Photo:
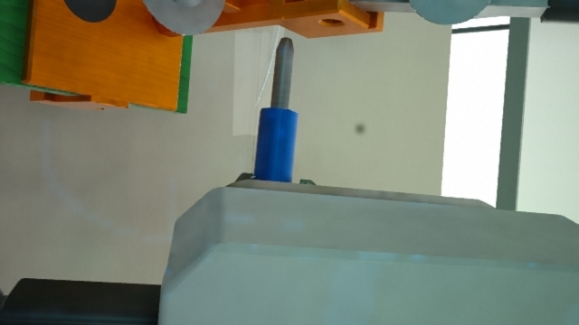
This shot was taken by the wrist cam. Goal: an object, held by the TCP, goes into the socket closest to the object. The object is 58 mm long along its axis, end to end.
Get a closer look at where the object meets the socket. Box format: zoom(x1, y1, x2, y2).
zoom(200, 10, 360, 170)
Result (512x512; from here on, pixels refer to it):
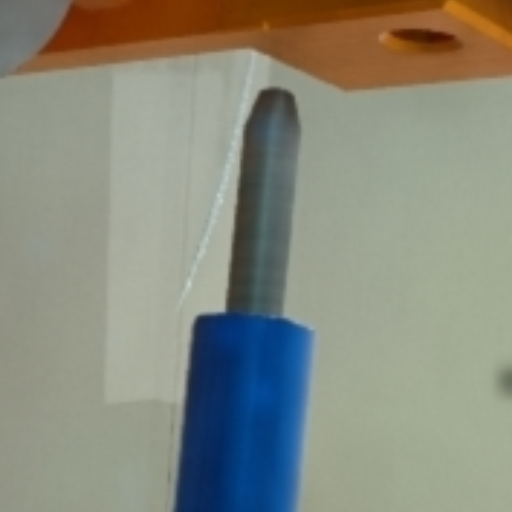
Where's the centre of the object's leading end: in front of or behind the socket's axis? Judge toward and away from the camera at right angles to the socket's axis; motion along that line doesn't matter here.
behind
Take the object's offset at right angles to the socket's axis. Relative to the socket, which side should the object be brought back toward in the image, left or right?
Right
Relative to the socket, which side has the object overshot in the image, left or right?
Left
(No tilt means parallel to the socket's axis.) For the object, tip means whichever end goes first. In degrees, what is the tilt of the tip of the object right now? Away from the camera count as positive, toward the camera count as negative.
+6°
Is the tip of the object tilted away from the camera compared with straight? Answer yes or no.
yes
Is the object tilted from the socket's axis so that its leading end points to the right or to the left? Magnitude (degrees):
0 deg
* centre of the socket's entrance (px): (421, 40)
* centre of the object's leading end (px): (276, 92)
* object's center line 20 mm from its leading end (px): (257, 283)
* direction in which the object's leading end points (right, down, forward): [0.10, -0.99, 0.11]
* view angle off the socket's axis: 75 deg
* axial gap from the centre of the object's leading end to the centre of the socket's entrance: 3.4 mm
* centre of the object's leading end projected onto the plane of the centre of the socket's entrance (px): (279, 59)
